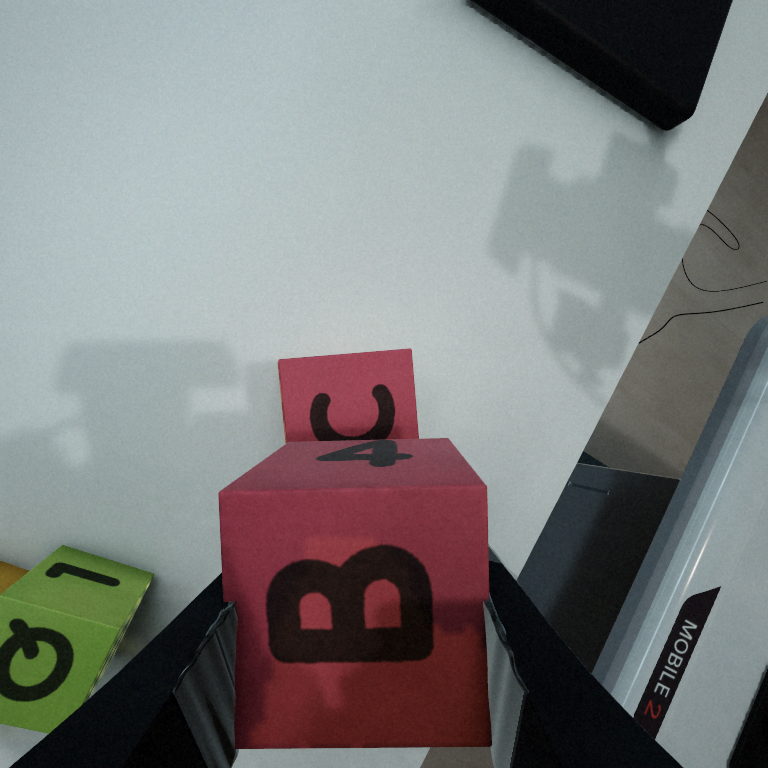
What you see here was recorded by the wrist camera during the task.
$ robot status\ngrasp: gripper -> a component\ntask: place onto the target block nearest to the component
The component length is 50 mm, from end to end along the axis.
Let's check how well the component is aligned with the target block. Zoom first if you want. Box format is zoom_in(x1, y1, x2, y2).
zoom_in(150, 280, 610, 740)
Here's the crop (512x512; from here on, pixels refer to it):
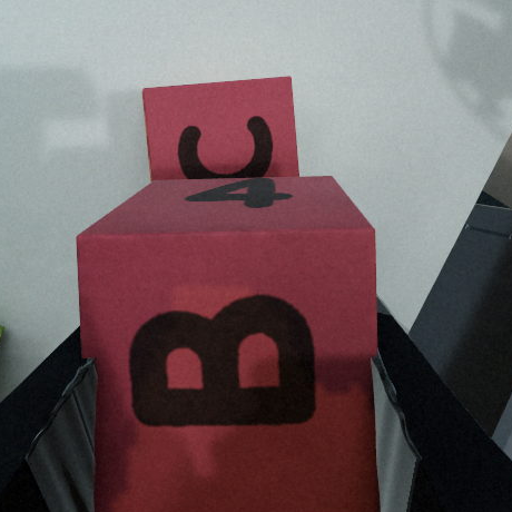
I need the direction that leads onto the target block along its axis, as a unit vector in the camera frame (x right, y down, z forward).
[-0.24, -0.04, 0.97]
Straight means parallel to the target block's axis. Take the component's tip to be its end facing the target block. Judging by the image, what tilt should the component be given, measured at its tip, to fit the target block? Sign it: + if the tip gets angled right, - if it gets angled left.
-15°
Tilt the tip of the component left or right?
Left
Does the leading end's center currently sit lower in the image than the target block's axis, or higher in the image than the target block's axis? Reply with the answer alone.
lower
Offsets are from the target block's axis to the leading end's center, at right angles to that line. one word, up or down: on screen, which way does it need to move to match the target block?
up
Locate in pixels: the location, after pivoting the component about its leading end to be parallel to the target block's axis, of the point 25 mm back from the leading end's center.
(268, 306)
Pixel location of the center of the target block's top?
(226, 156)
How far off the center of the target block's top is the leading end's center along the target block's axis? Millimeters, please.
Unclear from nearly end-on: roughly 22 to 38 mm. A side view would settle it.
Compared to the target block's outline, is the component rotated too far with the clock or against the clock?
with
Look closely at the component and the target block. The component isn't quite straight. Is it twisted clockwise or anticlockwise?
clockwise
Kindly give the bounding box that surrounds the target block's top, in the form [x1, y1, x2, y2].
[141, 75, 303, 243]
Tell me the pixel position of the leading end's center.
(245, 266)
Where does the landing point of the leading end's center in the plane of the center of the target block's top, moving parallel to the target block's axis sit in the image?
(229, 238)
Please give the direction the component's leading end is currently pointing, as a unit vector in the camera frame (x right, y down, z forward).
[0.02, -0.04, 1.00]
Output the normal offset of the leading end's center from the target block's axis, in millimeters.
27.6
